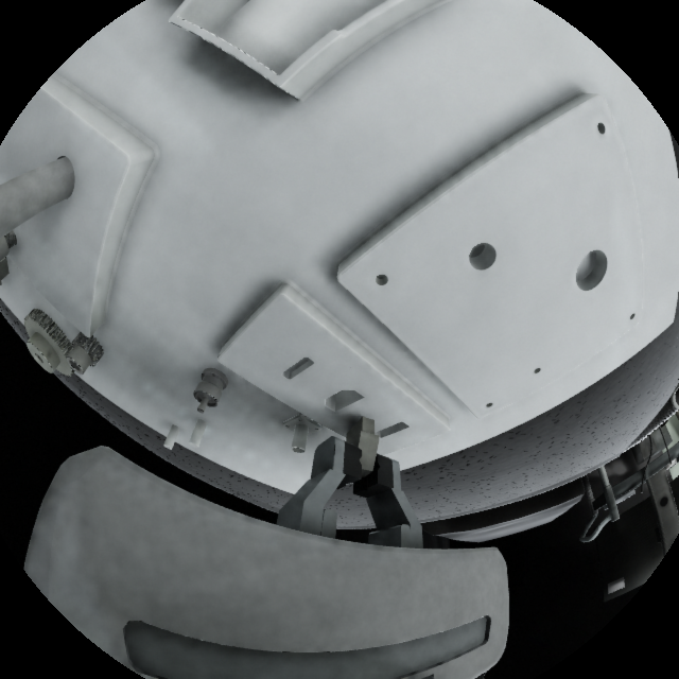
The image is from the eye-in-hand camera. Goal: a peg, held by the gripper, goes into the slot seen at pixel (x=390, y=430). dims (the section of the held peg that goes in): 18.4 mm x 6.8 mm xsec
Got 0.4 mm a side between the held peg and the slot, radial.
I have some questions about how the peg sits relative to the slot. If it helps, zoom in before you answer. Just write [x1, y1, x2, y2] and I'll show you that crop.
[290, 340, 470, 520]
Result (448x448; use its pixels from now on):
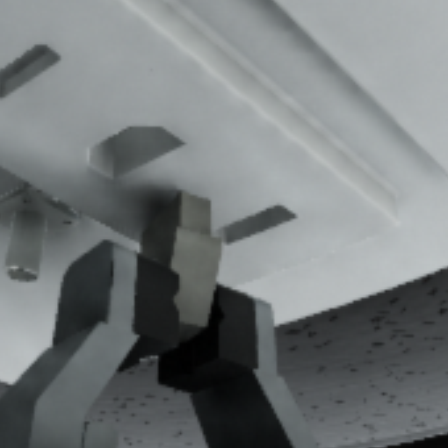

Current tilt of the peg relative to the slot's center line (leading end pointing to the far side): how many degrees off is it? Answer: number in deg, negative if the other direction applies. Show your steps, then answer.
If it were straight, the peg would be seen about 60° from end-on
It's seen about 57° from end-on
Its tail end leans 60 - 57 = 3° to the near side, so its leading end points to the far side
Answer: 3

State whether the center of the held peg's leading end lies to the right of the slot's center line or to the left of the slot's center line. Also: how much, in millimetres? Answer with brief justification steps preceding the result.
Leading end at (174, 218), slot at (251, 226)
Gap along the axis ≈ 2.1 mm
Pushed straight in, it lands at (175, 209)
Its miss has a component of 76.5 px left
Scale that way ≈ 4.74 px/mm
Offset = 76.5 / 4.74 = 16.1 mm
Answer: 16.1 mm left

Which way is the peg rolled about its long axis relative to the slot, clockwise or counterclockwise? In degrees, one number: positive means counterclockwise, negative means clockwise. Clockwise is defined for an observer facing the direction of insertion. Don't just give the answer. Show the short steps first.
Across its leading end, its midline runs from (159, 213) to (189, 222)
Matched to the slot, that would run from (163, 211) to (185, 224)
So it's rolled about 23° counterclockwise
Answer: 23

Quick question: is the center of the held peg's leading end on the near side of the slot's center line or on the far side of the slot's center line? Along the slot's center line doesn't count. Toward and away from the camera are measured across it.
Near side

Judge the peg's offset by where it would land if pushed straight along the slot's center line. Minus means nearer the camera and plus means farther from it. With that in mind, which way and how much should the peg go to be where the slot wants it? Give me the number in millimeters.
+8.3 mm
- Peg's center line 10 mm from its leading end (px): (173, 259)
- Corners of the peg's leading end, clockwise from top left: (180, 191), (211, 199), (169, 241), (141, 234)
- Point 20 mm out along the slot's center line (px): (255, 311)
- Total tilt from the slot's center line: 3 degrees
